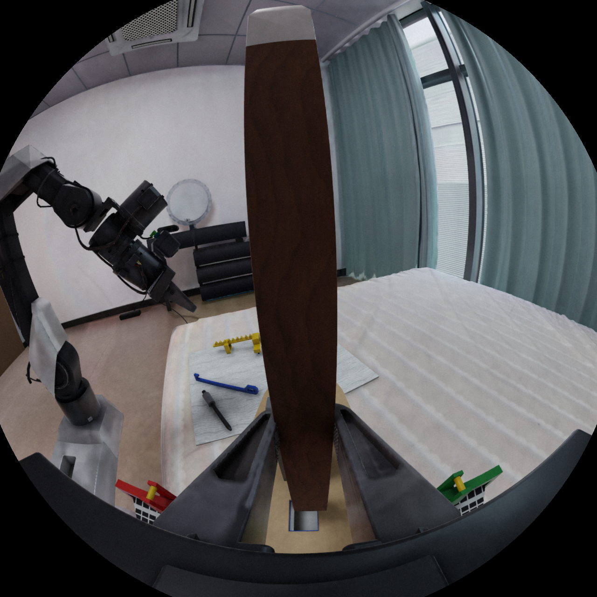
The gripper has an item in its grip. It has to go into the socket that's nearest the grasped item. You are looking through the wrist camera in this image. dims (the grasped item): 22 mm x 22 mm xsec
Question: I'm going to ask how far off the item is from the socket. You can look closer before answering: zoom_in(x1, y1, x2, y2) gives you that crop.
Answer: zoom_in(250, 450, 350, 550)
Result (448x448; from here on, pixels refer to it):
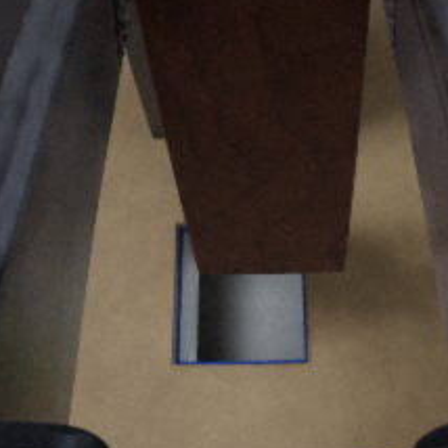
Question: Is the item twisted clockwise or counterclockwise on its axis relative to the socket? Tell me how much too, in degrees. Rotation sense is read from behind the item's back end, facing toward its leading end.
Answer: Clockwise, 1 degree
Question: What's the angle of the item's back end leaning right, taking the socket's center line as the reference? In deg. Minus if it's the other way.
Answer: 1
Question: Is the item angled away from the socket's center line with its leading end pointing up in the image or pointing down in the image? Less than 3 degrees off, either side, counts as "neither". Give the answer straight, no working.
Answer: Down
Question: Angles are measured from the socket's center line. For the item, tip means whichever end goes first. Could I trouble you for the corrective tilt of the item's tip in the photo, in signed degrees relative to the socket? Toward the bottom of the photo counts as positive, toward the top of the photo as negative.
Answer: -5°
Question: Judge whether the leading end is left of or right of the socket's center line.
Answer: Right
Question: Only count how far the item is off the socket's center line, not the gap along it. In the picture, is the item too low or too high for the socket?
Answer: It's too high in the picture.
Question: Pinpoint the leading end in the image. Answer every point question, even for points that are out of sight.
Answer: (272, 219)
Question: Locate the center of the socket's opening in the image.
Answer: (241, 293)
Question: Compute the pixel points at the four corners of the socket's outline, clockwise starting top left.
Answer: (177, 223), (304, 220), (310, 363), (172, 364)
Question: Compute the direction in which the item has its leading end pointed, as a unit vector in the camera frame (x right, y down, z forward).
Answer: [0.06, 0.96, 0.29]
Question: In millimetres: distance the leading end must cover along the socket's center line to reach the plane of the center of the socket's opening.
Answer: Unclear when looking along the axis: probably 23 to 46 mm. A look from the side would settle it.
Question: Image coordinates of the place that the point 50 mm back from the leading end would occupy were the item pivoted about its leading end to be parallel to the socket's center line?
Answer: (258, 108)
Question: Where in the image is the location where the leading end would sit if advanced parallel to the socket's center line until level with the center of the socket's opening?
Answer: (278, 270)
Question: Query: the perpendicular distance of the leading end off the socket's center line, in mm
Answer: 8.5 mm
